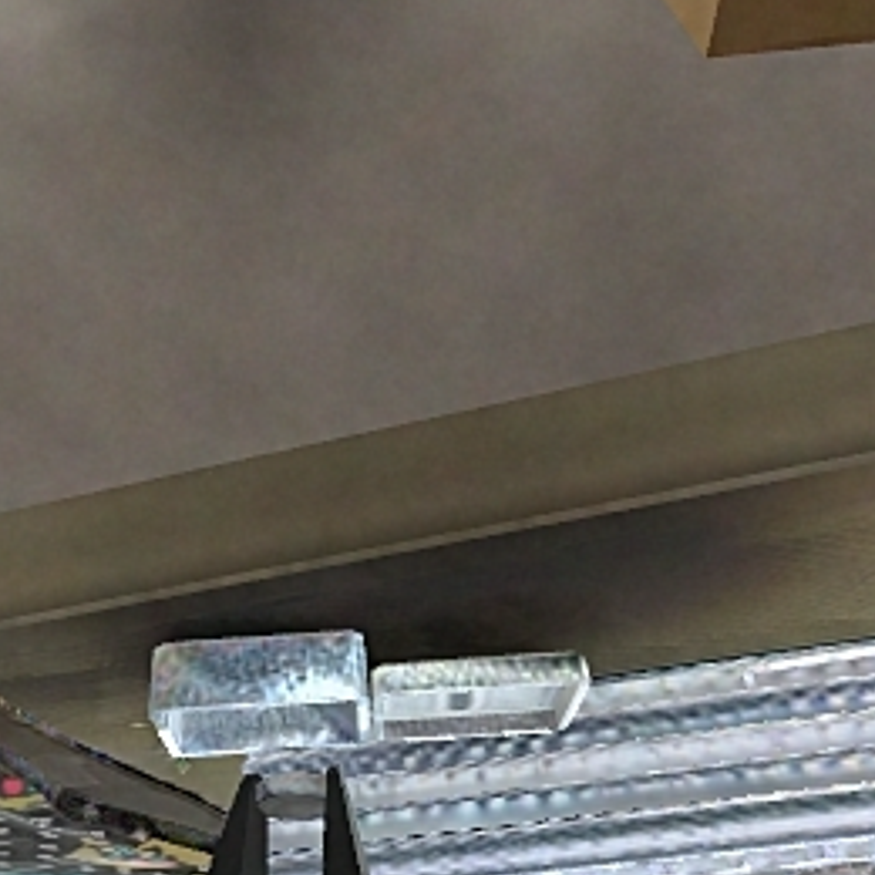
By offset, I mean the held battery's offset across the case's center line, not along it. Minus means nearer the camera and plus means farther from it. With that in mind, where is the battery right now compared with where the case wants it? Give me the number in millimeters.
+4.0 mm
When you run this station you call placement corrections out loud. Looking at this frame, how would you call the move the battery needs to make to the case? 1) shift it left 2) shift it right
1
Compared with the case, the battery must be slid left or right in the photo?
Left
